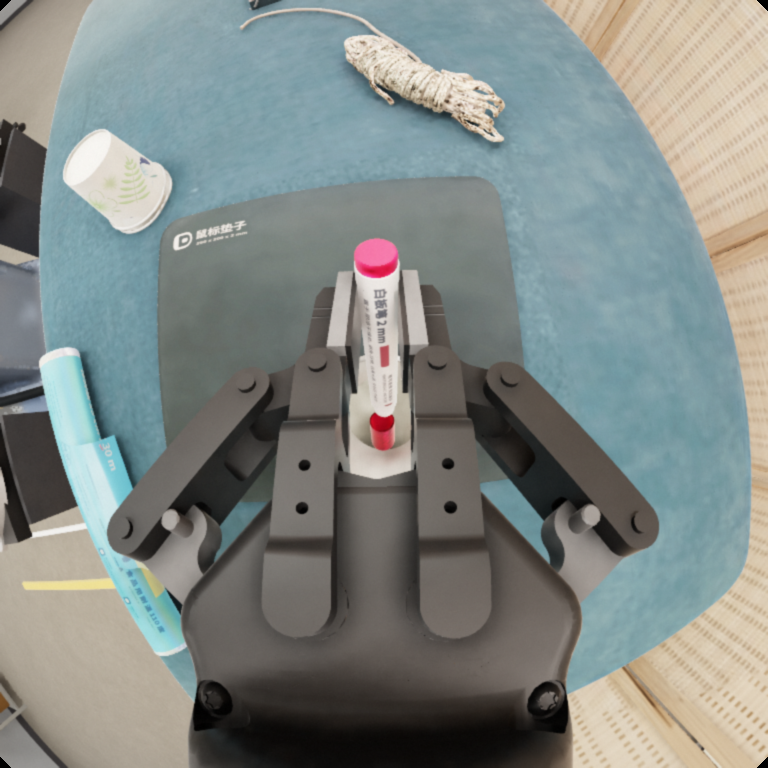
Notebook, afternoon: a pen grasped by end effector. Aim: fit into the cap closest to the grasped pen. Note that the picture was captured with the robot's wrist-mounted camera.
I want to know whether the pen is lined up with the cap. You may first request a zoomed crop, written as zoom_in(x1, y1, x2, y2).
zoom_in(330, 360, 430, 460)
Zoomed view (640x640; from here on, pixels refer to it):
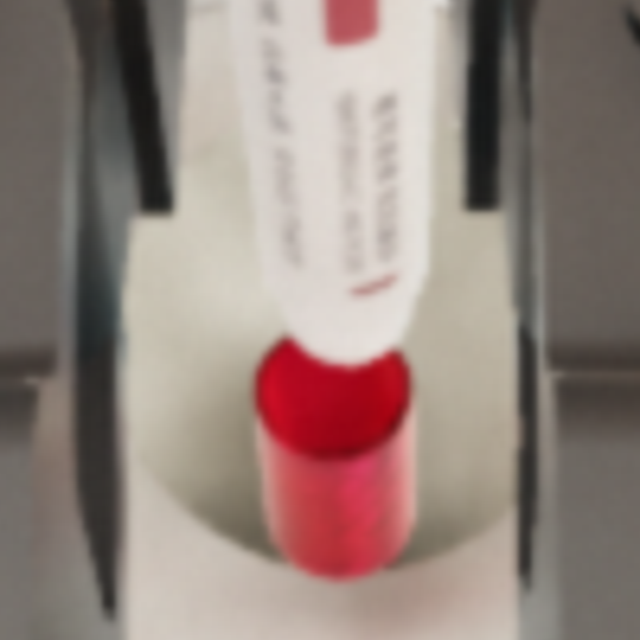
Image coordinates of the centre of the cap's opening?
(332, 388)
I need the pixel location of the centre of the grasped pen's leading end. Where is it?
(350, 353)
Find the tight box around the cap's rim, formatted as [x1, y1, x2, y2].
[263, 326, 402, 451]
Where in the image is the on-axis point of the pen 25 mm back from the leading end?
(345, 252)
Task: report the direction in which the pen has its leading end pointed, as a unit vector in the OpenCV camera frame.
[0.02, 0.43, 0.90]
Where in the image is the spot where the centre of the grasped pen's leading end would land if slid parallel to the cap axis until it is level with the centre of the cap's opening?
(351, 372)
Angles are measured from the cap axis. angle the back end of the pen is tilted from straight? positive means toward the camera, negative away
+7°
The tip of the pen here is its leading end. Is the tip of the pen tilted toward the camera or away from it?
away
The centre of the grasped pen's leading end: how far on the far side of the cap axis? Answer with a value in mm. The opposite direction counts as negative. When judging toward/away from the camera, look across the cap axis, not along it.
1.6
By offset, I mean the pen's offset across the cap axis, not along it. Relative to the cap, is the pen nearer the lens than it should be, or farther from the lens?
Farther
